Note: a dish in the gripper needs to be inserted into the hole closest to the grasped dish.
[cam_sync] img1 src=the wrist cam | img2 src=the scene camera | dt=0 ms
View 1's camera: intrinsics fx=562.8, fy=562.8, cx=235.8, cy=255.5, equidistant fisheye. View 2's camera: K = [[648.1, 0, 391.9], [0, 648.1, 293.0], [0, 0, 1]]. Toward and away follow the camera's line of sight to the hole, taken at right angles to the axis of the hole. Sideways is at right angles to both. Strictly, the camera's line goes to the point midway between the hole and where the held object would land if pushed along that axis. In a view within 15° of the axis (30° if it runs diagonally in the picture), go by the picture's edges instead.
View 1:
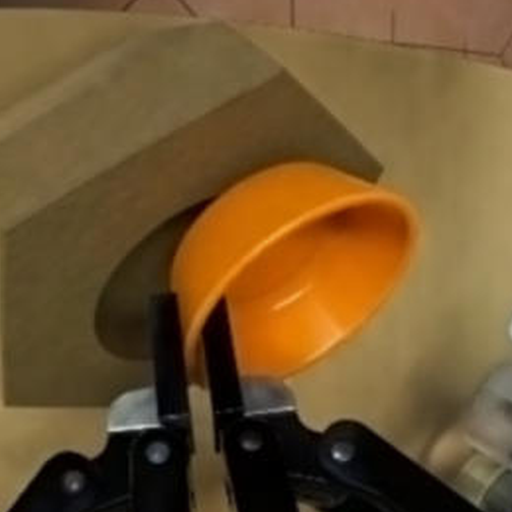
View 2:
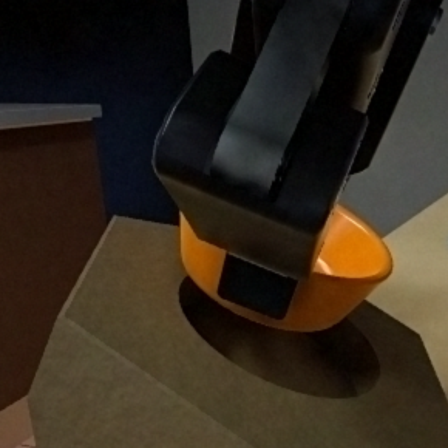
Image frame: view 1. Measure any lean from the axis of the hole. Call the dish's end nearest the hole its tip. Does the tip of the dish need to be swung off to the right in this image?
No.
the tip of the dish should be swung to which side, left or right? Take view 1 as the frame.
left
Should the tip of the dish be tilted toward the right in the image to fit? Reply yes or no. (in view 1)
no
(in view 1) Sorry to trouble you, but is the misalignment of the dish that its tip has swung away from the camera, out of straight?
Yes
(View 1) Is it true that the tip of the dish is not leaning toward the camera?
Yes
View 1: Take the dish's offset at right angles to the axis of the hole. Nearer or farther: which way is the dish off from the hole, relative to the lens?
Nearer
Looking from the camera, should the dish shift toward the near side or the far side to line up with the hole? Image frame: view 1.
Far side
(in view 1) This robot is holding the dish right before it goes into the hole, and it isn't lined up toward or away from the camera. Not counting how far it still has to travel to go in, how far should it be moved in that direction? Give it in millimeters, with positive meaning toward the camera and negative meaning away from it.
-4 mm
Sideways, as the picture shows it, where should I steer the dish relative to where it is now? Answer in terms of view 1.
Further left
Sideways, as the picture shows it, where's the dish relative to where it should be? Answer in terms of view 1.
Too far right
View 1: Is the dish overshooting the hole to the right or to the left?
right
